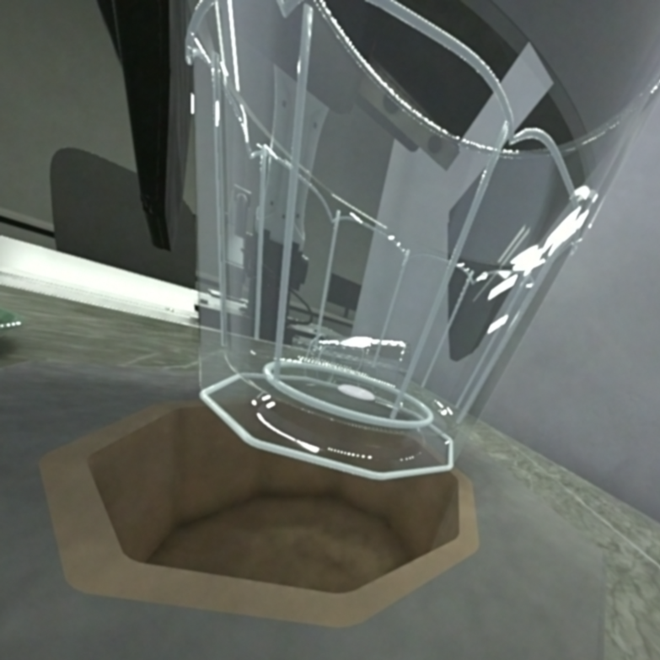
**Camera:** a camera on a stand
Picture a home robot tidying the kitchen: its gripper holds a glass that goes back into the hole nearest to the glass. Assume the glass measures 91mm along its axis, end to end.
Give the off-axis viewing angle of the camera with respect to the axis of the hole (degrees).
62 deg

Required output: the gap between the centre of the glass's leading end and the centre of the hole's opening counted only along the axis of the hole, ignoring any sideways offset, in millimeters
6.4 mm

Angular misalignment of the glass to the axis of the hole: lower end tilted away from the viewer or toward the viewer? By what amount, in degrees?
Toward, 1 deg

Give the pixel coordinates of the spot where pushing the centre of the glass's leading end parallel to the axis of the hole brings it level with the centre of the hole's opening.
(344, 439)

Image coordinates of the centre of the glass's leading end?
(349, 419)

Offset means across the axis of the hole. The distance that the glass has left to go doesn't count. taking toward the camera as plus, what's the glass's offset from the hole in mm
-12.4 mm

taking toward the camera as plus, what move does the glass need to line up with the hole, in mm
+12.4 mm

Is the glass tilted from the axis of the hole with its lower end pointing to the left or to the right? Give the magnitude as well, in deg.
Left, 2 deg

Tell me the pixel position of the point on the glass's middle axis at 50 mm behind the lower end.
(405, 220)

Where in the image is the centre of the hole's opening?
(323, 457)

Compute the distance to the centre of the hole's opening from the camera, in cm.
7.1 cm

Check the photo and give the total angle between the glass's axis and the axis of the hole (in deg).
3 deg
